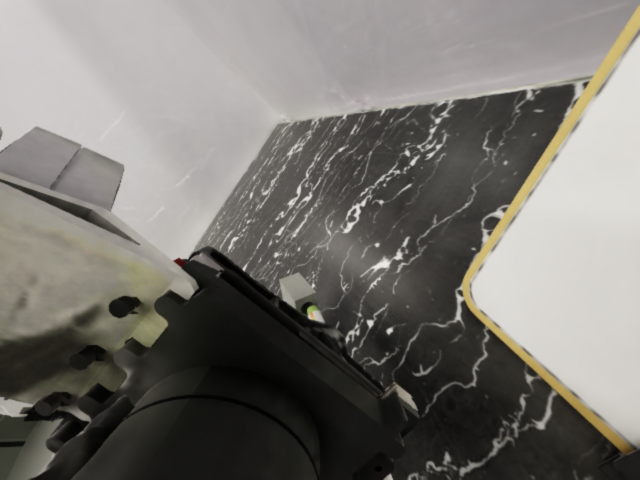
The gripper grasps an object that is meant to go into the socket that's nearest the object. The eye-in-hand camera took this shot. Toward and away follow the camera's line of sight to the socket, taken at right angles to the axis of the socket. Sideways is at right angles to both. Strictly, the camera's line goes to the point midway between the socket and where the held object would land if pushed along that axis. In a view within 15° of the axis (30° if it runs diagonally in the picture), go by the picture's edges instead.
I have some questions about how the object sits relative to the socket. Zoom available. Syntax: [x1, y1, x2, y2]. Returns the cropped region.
[240, 250, 340, 350]
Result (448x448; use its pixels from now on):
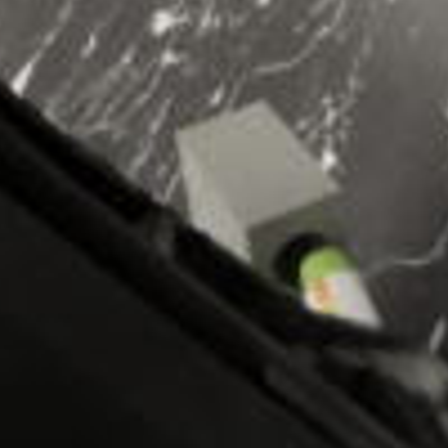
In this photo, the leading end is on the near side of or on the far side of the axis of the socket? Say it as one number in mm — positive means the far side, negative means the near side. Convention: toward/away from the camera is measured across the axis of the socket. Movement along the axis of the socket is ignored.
1.6
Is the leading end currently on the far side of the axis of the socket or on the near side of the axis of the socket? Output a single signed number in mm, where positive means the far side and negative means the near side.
1.6
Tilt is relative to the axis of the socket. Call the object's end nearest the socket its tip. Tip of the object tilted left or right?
Right
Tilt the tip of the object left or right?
Left
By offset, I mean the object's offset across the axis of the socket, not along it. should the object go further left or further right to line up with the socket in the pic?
further left
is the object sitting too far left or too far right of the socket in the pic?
too far right
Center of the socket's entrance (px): (301, 259)
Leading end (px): (322, 265)
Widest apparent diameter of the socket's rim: 64 px
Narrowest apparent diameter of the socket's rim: 44 px
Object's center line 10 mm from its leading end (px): (338, 304)
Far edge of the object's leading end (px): (332, 279)
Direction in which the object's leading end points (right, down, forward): [-0.31, -0.44, 0.84]
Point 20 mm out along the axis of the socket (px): (352, 327)
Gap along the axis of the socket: 3.2 mm
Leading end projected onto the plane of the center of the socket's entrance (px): (314, 255)
